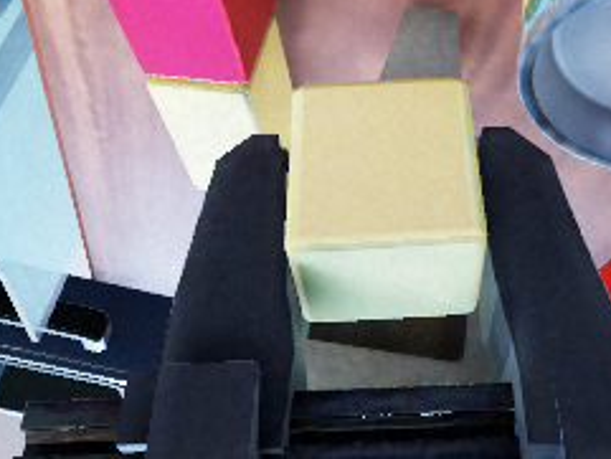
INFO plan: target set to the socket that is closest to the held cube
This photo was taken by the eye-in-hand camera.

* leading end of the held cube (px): [387, 238]
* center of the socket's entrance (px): [389, 264]
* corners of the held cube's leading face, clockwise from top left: [309, 170], [458, 162], [476, 316], [304, 325]
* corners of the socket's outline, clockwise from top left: [326, 181], [478, 200], [463, 364], [290, 336]
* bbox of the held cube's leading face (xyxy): [304, 162, 476, 325]
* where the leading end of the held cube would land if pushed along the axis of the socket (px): [392, 286]
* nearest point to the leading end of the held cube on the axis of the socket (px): [384, 214]
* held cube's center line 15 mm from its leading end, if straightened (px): [383, 200]
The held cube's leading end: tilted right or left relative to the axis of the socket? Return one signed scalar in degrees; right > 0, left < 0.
-1
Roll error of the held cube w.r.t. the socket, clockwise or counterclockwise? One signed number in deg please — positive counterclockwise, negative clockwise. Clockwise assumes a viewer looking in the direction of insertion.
+12
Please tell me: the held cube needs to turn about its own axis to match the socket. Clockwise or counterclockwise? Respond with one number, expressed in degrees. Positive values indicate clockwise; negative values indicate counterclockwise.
+12
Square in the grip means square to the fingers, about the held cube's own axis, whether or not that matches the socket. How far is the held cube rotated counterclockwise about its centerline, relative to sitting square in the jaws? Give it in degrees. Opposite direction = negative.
+1
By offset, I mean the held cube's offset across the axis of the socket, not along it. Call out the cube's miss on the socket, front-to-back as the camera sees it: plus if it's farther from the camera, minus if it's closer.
-5 mm
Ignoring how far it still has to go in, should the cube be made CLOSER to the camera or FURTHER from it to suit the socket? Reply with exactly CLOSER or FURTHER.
FURTHER
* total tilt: 2°
